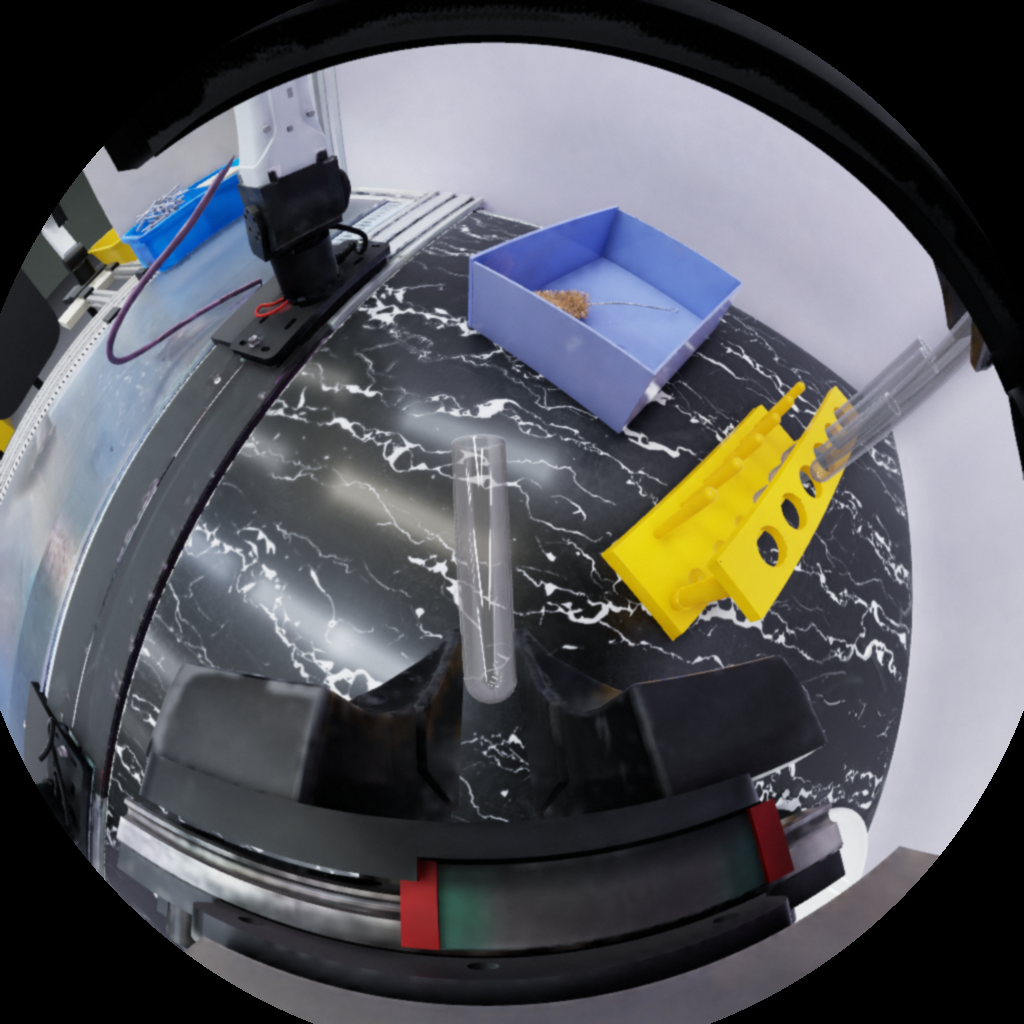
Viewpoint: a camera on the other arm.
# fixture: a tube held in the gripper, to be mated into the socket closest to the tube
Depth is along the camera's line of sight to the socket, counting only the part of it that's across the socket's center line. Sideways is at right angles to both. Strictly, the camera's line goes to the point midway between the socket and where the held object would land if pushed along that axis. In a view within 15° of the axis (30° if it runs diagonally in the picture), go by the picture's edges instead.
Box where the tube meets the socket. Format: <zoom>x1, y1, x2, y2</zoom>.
<zoom>760, 430, 880, 550</zoom>
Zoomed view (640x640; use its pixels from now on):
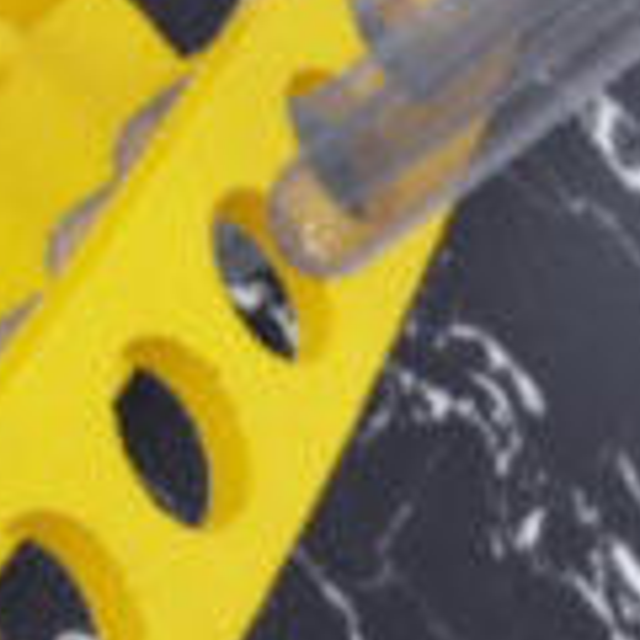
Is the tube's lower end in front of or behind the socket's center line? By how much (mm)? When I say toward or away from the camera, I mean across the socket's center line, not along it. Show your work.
Leading end at (285, 244), socket at (274, 274)
Gap along the axis ≈ 1.7 mm
Pushed straight in, it lands at (275, 250)
Its miss has a component of 12.8 px away from the viewer
Scale that way ≈ 4.45 px/mm
Offset = 12.8 / 4.45 = 2.9 mm
Answer: 2.9 mm behind
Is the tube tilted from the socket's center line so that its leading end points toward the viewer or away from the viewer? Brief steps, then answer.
If it were straight, the tube would be seen about 57° from end-on
It's seen about 54° from end-on
Its rear end leans 57 - 54 = 3° toward the viewer, so its leading end points away from the viewer
Answer: away
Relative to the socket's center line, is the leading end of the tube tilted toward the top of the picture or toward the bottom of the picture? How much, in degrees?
2° down
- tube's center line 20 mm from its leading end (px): (393, 160)
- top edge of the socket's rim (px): (227, 191)
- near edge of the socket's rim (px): (231, 303)
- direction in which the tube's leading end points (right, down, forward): [-0.03, 0.38, 0.92]
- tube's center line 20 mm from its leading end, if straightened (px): (400, 165)
